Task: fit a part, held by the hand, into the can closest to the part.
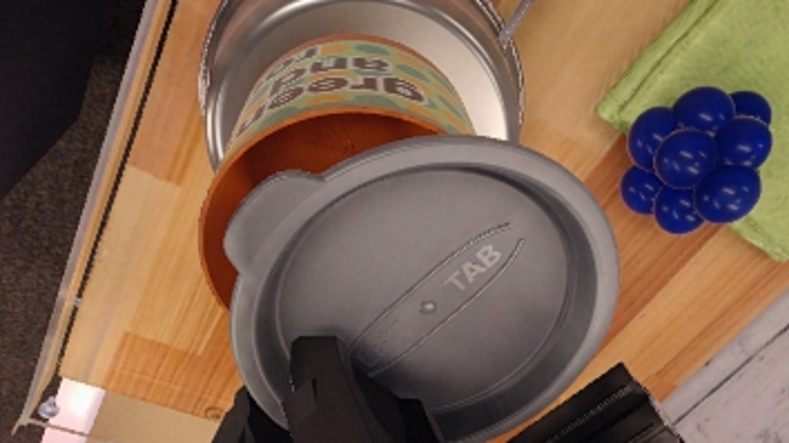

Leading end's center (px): (427, 306)
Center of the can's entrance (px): (359, 259)
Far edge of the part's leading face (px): (431, 412)
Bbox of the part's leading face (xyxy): [268, 160, 572, 415]
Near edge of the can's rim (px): (342, 111)
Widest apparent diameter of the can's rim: 303 px
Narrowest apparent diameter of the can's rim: 254 px
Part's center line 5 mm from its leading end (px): (433, 323)
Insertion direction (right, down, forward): [-0.09, -0.62, 0.78]
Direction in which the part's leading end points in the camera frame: [-0.22, -0.59, 0.78]
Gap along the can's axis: 21 mm
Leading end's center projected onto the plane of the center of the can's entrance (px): (417, 242)

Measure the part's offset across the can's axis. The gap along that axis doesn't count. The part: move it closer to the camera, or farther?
Farther

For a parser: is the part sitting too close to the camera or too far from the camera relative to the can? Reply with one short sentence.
It is too close to the camera.

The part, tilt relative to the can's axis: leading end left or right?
Left

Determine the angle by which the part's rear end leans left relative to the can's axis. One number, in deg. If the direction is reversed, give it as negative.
-7

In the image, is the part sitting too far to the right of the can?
Yes

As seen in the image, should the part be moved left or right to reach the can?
Left
